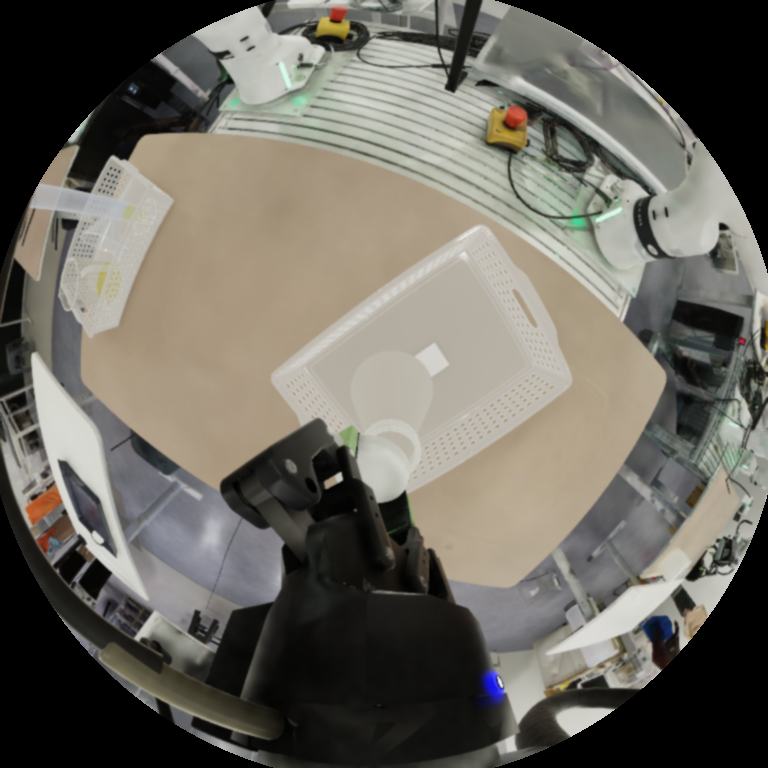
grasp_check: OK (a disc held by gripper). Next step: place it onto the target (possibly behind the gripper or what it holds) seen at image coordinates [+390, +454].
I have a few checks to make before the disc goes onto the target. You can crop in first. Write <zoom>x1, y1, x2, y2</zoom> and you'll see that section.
<zoom>290, 360, 470, 540</zoom>
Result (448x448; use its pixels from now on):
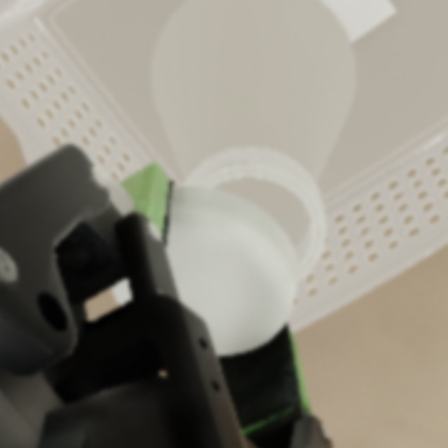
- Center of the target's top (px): (249, 234)
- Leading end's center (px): (207, 261)
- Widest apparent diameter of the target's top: 155 px
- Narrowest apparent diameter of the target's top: 130 px
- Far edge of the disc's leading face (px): (205, 324)
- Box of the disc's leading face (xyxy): [120, 185, 299, 326]
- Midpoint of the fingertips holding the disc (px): (197, 267)
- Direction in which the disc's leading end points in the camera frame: [0.21, -0.39, 0.90]
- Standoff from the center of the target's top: 8.2 mm
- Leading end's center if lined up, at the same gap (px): (248, 249)
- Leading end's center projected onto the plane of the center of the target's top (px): (209, 246)
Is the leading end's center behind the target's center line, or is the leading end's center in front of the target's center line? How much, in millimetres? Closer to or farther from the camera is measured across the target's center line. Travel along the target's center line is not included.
Behind, 5.2 mm
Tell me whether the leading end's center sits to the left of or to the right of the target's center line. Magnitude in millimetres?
Left, 11.4 mm
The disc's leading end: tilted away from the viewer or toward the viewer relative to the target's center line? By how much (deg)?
Toward, 8.2°
